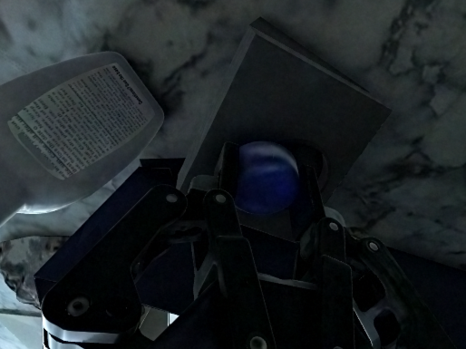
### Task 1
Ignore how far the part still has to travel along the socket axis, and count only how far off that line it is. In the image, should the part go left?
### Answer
No
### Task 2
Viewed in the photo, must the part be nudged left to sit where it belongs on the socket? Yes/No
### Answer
No
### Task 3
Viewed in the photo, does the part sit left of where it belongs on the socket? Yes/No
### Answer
Yes
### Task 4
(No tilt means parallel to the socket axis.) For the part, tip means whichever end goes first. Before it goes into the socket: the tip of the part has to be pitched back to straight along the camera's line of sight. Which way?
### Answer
Away from the lens
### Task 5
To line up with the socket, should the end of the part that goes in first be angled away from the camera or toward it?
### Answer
away
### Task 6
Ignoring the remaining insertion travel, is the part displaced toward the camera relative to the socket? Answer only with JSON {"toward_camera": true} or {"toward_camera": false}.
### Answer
{"toward_camera": true}
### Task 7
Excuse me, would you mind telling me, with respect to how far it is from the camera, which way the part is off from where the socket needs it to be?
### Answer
Too near the camera
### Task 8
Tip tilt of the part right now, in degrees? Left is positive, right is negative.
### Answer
-9°
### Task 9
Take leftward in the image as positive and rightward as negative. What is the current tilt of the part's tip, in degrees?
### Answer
-9°
